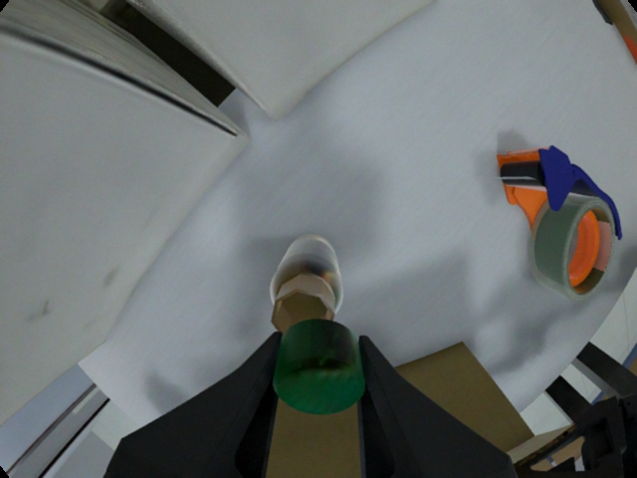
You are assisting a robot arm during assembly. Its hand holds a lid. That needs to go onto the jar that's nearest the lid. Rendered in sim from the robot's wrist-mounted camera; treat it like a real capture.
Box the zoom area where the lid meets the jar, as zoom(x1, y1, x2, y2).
zoom(240, 260, 400, 420)
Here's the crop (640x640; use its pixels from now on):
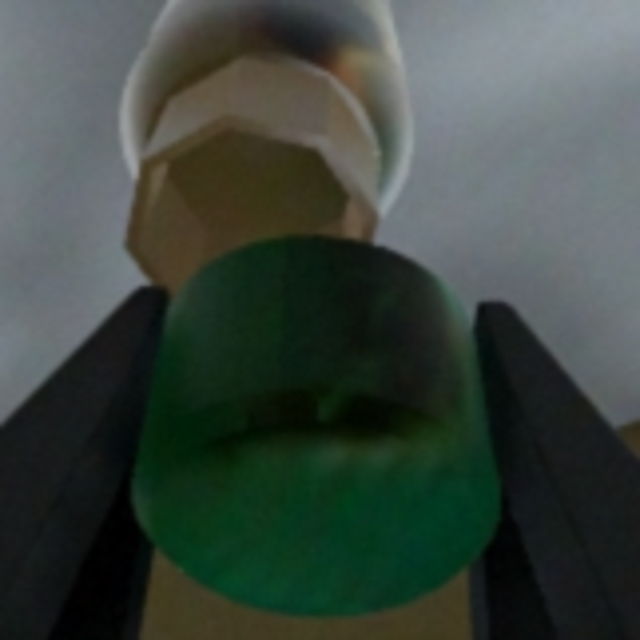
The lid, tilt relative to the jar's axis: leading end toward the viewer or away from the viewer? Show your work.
Leading end at (318,357)
20 mm back along its center line: (312,505)
If it were straight, that would be at (312,484)
The difference has a component of 22.4 px away from the viewer
At about 8.33 px/mm, that's 22.4 / 8.33 = 2.7 mm
Its back end leans asin(2.7 / 20) = 8° that way, so its leading end points toward the viewer
So: toward
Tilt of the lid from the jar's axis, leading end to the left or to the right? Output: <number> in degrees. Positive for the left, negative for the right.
1
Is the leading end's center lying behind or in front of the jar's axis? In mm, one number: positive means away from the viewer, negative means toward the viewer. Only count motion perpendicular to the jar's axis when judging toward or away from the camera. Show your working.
Leading end at (318,357), jar at (249,235)
Gap along the axis ≈ 6.6 mm
Pushed straight on, it lands at (319,323)
Its miss has a component of 79.7 px away from the viewer
Scale that way ≈ 8.11 px/mm
Offset = 79.7 / 8.11 = 9.8 mm
So: 9.8
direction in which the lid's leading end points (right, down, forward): [0.03, -0.32, 0.95]
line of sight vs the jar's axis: 28°
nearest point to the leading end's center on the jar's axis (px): (244,266)
